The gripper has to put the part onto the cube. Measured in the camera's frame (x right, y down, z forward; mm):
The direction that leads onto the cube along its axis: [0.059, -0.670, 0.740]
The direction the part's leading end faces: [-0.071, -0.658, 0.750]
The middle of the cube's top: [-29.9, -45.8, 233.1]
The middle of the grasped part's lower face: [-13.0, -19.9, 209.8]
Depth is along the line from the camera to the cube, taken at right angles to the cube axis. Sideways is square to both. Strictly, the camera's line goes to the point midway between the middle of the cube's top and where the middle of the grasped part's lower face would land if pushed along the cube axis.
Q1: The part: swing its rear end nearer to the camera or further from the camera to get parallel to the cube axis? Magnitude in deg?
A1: 2.7° further

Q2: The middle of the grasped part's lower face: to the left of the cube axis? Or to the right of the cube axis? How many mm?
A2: 19.2 mm right

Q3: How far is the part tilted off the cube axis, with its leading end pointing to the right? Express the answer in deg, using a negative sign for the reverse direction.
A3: -7.0
